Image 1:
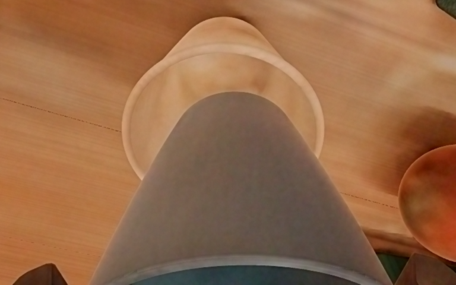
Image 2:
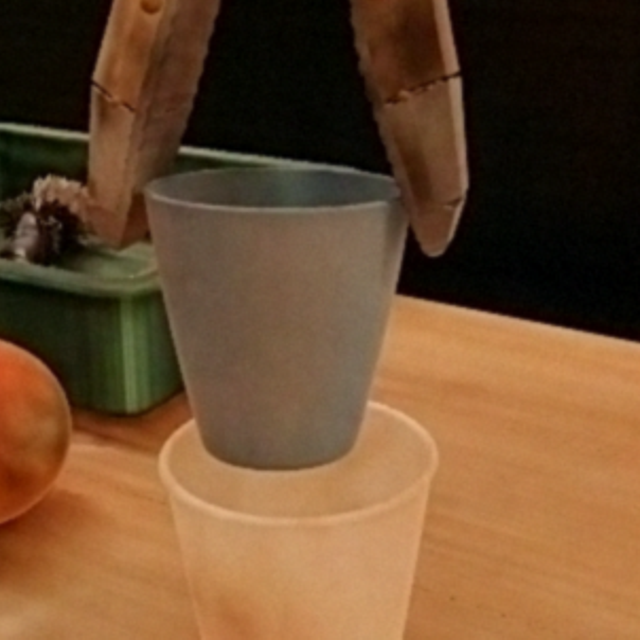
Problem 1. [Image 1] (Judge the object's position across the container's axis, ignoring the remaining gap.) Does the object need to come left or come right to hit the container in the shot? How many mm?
Left, 4.7 mm
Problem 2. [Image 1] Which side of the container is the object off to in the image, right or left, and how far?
Right, 4.7 mm
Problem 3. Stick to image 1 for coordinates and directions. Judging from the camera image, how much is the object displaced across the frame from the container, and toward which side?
4.7 mm toward the right
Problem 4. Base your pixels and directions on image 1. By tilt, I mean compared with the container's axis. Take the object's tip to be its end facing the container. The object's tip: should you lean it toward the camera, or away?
away
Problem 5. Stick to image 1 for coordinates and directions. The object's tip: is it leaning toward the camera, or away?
toward
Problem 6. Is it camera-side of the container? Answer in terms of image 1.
Yes.
